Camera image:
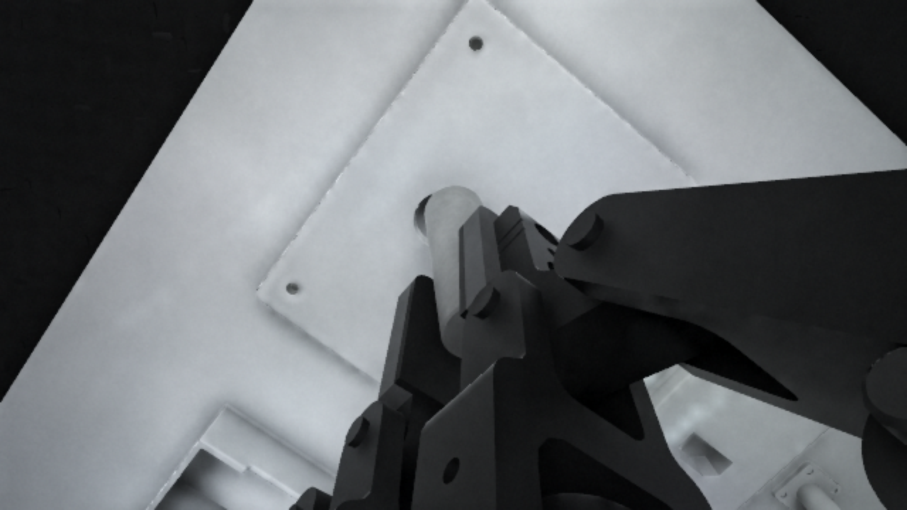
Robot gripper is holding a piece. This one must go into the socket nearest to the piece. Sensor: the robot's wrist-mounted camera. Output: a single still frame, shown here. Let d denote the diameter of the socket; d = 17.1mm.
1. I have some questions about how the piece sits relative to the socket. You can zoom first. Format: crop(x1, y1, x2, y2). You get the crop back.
crop(390, 160, 560, 330)
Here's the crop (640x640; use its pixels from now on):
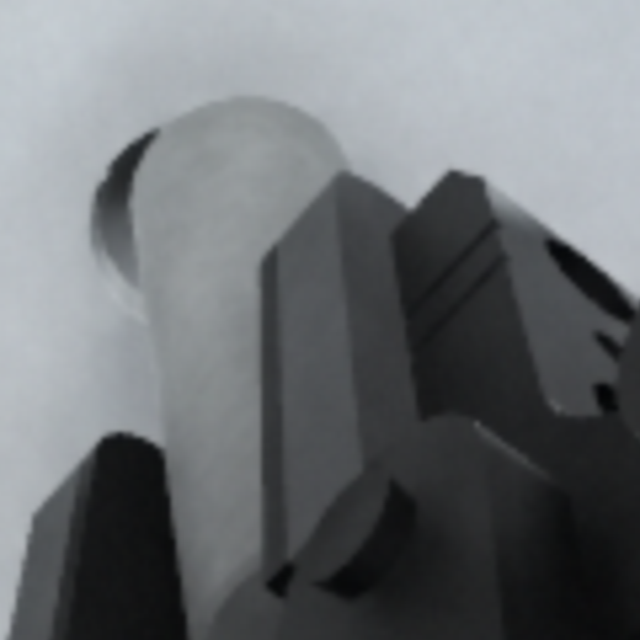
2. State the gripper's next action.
Tilt the piece's rear end 7° to the left and 18° toward the top of the picture, pivoting on its leading end. Shift the piece 3.5 mm to the left and 5.3 mm toward the bottom of the picture. Then push it straight in.
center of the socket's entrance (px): (199, 230)
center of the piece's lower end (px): (241, 194)
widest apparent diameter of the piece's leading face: 222 px
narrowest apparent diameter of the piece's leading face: 193 px
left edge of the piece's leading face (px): (129, 201)
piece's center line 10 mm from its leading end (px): (257, 264)
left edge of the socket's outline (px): (90, 230)
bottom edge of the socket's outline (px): (200, 336)
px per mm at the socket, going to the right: 12.6
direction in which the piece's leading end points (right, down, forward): [-0.11, -0.55, 0.83]
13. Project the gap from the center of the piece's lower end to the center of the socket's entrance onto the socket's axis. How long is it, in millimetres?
Can't tell exactly when looking along the axis: roughly 7 to 24 mm. A look from the side would settle it.
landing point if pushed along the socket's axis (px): (243, 164)
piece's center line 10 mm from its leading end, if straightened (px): (239, 222)
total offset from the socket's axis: 6.3 mm
